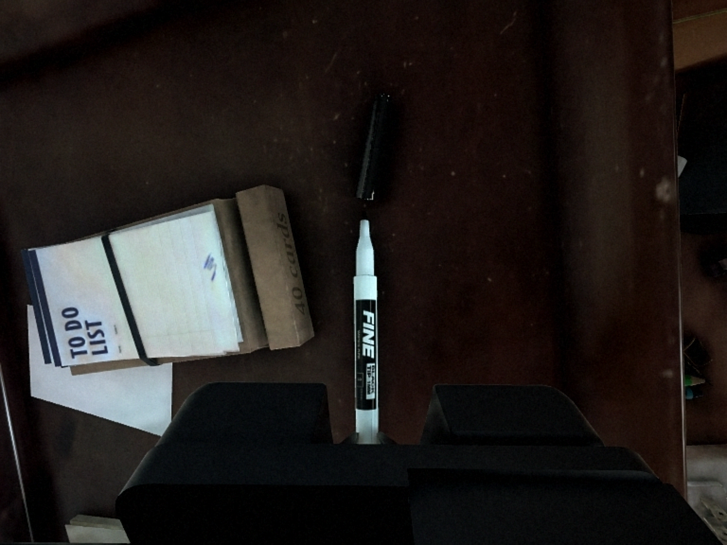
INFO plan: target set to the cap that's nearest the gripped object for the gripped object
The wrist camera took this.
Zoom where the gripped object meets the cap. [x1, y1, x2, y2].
[320, 180, 420, 280]
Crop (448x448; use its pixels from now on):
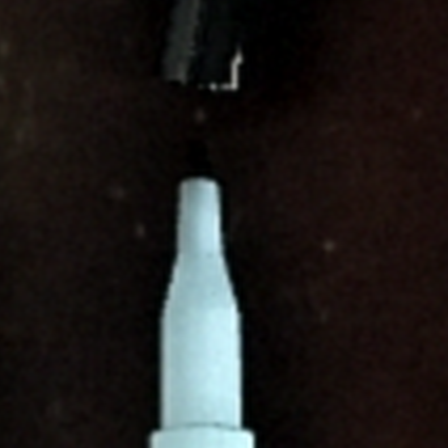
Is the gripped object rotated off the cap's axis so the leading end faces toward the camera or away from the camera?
Away
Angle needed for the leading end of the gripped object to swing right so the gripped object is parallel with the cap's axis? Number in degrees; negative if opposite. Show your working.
Leading end at [198, 138]
30 mm back along its center line: [202, 404]
If it were straight, that would be at [151, 400]
The difference has a component of 48.5 px right
At about 8.99 px/mm, that's 48.5 / 8.99 = 5.4 mm
Its rear end leans asin(5.4 / 30) = 10° that way, so its leading end points left
Answer: 10
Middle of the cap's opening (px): [203, 89]
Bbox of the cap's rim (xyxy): [161, 81, 244, 96]
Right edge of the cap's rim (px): [244, 96]
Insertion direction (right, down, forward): [0.18, -0.97, -0.17]
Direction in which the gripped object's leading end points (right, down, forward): [-0.01, -0.99, 0.17]
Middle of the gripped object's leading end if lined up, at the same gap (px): [194, 137]
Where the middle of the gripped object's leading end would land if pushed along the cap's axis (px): [206, 91]
